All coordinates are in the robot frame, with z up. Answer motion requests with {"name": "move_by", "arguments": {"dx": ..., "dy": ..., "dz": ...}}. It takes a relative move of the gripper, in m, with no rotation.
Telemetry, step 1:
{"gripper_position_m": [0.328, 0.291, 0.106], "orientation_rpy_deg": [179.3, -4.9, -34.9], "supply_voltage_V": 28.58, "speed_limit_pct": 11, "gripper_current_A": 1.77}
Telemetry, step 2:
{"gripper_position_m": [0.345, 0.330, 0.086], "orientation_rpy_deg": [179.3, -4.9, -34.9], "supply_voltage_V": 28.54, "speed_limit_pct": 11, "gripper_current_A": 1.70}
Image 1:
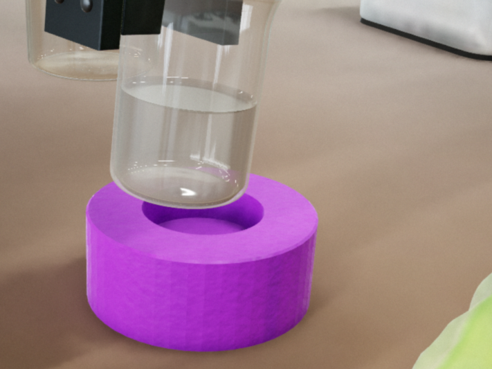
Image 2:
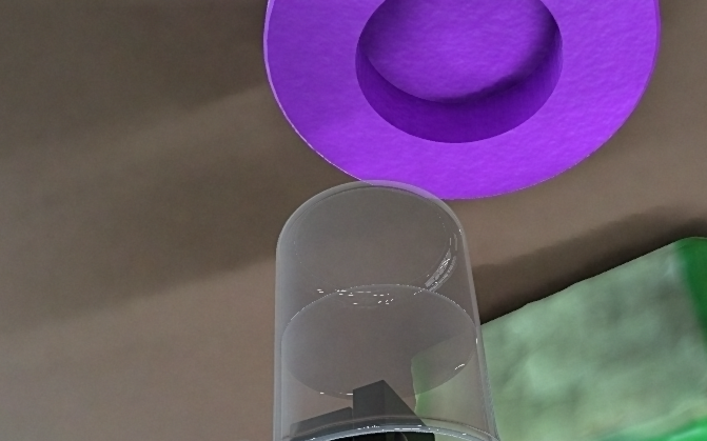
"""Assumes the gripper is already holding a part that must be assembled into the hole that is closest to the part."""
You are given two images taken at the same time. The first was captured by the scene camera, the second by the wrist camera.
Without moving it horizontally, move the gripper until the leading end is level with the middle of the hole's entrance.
{"name": "move_by", "arguments": {"dx": 0.000, "dy": 0.000, "dz": -0.017}}

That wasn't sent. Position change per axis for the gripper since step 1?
[0.017, 0.039, -0.020]

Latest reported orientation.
[179.3, -4.9, -34.9]
